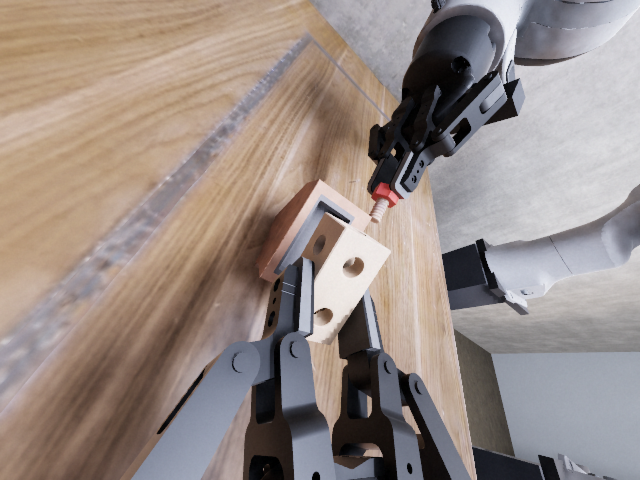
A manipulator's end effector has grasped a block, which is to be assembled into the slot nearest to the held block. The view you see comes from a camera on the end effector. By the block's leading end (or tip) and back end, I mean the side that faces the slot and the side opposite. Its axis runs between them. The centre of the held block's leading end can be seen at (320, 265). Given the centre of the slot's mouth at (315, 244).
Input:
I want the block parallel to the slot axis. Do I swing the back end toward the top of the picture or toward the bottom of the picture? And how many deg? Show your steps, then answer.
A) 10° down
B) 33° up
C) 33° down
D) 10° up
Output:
Leading end at (320, 265)
20 mm back along its center line: (330, 282)
If it were straight, that would be at (331, 276)
The difference has a component of 6.3 px toward the bottom of the picture
At about 1.78 px/mm, that's 6.3 / 1.78 = 3.5 mm
Its back end leans asin(3.5 / 20) = 10° that way, so its leading end points toward the top of the picture
Final answer: D

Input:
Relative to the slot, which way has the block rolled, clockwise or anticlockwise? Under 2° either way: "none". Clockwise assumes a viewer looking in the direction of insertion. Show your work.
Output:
Across its leading end, its midline runs from (296, 305) to (345, 222)
Matched to the slot, that would run from (292, 304) to (349, 224)
So it's rolled about 5° anticlockwise
Final answer: Anticlockwise

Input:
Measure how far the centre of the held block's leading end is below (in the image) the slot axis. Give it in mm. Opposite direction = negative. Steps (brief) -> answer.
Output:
Leading end at (320, 265), slot at (315, 244)
Gap along the axis ≈ 39.1 mm
Pushed straight in, it lands at (305, 251)
Its miss has a component of 6.3 px toward the bottom of the picture
Scale that way ≈ 1.23 px/mm
Offset = 6.3 / 1.23 = 5.1 mm
Final answer: 5.1

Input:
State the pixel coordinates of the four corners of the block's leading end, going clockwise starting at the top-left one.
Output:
(325, 211), (364, 232), (315, 311), (275, 299)

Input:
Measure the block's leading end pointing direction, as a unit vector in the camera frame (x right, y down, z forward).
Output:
[-0.29, -0.35, 0.89]

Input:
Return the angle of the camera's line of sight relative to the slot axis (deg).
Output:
20°
